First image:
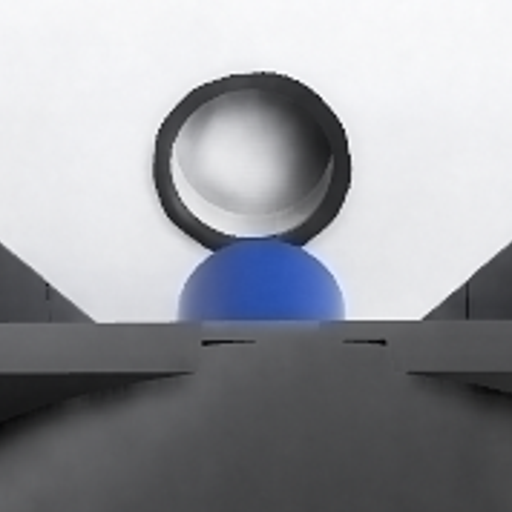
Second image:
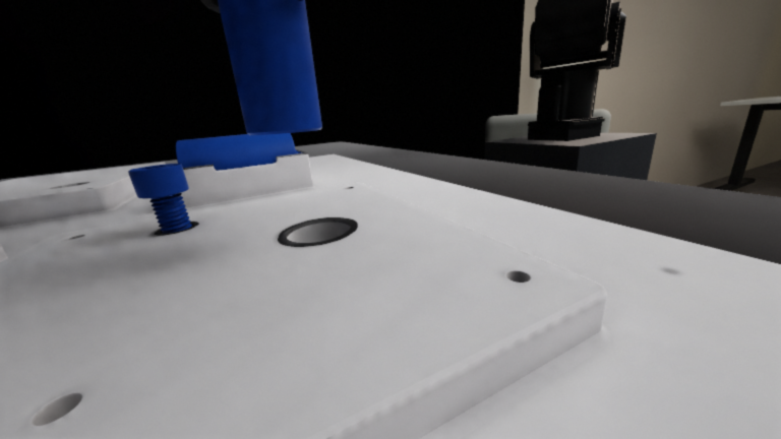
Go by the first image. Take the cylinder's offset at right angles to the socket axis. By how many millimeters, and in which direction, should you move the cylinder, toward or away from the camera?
5 mm toward the camera

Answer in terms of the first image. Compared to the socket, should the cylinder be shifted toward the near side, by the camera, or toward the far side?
Toward the near side, 5 mm.

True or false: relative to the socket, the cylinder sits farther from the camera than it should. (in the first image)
True

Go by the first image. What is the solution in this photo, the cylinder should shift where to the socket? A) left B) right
A

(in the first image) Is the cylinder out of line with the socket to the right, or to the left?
right

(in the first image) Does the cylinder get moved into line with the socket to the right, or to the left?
left
